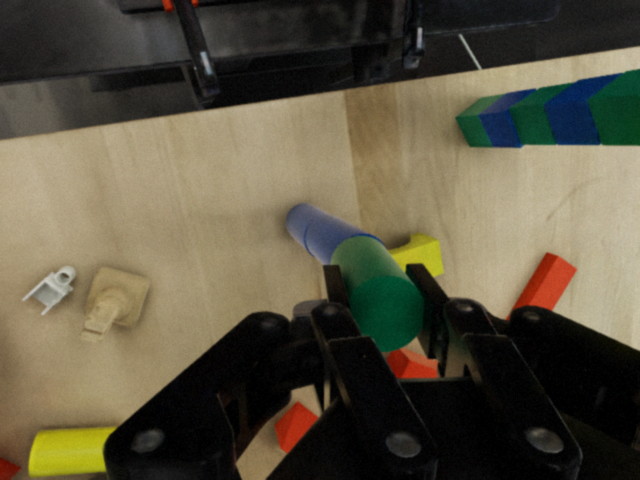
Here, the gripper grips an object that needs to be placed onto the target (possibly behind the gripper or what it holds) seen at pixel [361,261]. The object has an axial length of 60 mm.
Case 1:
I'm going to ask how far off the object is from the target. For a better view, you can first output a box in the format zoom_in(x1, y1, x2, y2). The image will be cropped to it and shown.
zoom_in(260, 180, 490, 410)
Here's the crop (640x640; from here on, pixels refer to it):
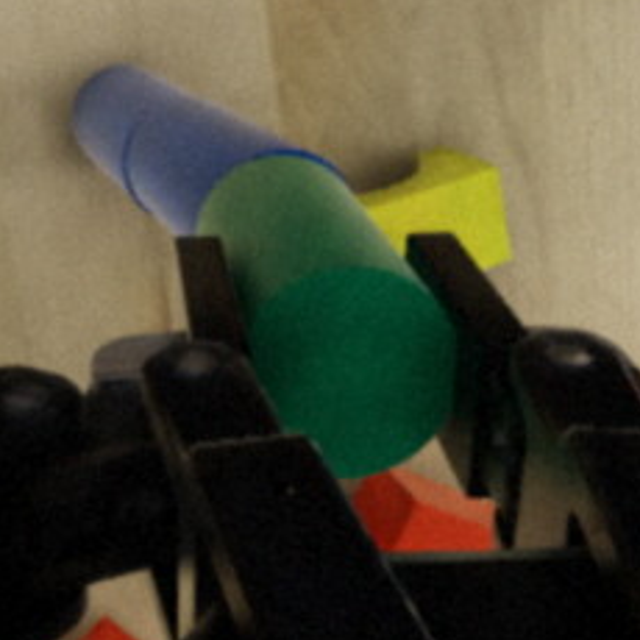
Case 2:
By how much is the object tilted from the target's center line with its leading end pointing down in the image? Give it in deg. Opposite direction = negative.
-1
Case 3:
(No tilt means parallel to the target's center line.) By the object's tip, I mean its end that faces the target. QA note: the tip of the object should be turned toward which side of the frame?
Left
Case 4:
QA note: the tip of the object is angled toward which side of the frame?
Right
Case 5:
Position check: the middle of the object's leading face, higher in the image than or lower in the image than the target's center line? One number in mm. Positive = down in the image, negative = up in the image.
-0.9
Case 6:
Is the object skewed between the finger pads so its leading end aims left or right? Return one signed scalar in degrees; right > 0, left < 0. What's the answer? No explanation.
0
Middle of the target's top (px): (283, 228)
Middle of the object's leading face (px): (278, 234)
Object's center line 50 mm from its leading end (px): (333, 347)
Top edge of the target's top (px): (285, 149)
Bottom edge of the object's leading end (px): (276, 312)
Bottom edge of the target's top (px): (281, 304)
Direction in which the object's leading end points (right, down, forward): [-0.06, -0.25, 0.97]
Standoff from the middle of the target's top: 6.5 mm
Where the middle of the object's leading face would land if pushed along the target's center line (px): (265, 224)
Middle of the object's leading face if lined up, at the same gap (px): (296, 237)
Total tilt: 13°
